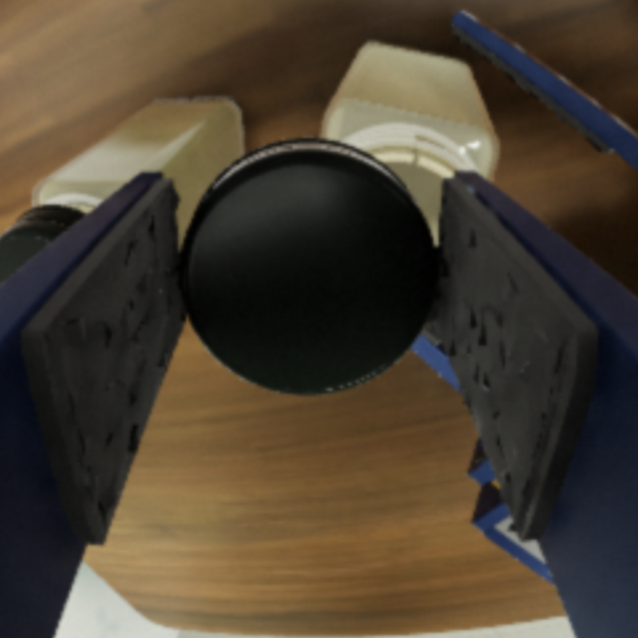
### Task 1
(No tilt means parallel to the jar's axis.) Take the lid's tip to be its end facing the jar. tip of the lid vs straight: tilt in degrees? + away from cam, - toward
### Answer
+15.4°
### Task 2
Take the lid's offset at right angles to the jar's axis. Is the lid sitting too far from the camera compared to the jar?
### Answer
No
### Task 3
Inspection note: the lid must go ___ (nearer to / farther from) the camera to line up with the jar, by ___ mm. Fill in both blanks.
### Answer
Farther from, 1.4 mm
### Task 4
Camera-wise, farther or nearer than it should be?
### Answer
Nearer
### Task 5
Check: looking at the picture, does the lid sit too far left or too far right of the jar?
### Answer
Too far left
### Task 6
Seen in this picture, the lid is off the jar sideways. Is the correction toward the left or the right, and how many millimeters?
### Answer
Toward the right, 14.7 mm
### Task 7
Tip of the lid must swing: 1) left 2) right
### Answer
2
